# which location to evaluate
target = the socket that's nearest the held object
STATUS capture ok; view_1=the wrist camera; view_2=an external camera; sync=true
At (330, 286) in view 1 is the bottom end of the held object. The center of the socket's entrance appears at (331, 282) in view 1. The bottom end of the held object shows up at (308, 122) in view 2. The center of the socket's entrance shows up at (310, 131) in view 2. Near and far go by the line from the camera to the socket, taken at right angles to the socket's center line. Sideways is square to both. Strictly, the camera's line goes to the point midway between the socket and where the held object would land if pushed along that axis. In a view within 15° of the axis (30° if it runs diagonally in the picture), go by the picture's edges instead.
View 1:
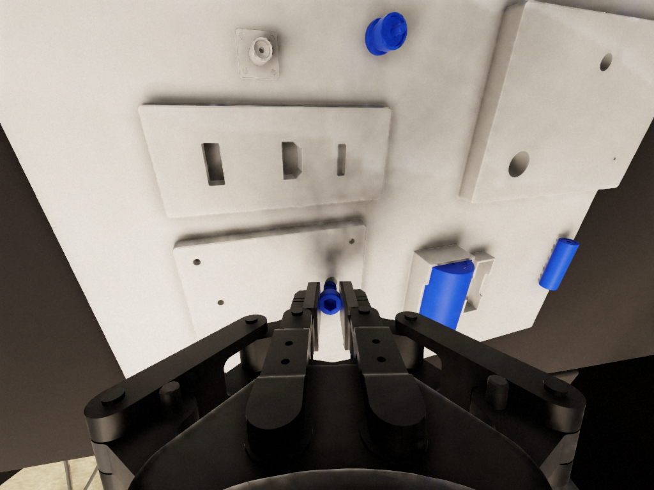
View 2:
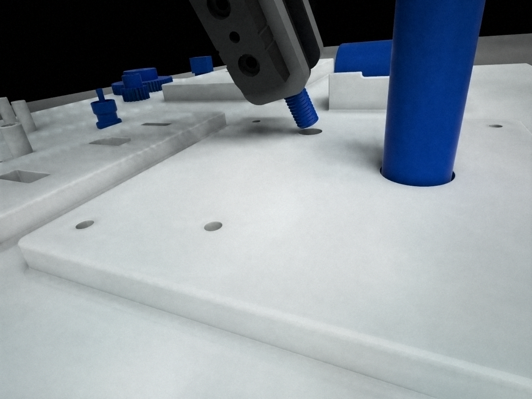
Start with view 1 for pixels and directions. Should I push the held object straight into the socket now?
Not yet. Tilt the held object's rear end 9° right and 23° away from the camera, pivoting on its leading end. Move the held object 2.1 mm right and 1.0 mm away from the camera. Then push it straight in.
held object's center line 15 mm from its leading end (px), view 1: (330, 295)
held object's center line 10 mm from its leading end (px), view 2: (297, 98)
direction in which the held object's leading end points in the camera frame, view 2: [0.46, 0.70, 0.55]
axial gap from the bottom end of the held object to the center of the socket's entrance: 4.1 mm
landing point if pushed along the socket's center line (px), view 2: (308, 133)
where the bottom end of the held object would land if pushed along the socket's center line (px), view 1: (328, 283)
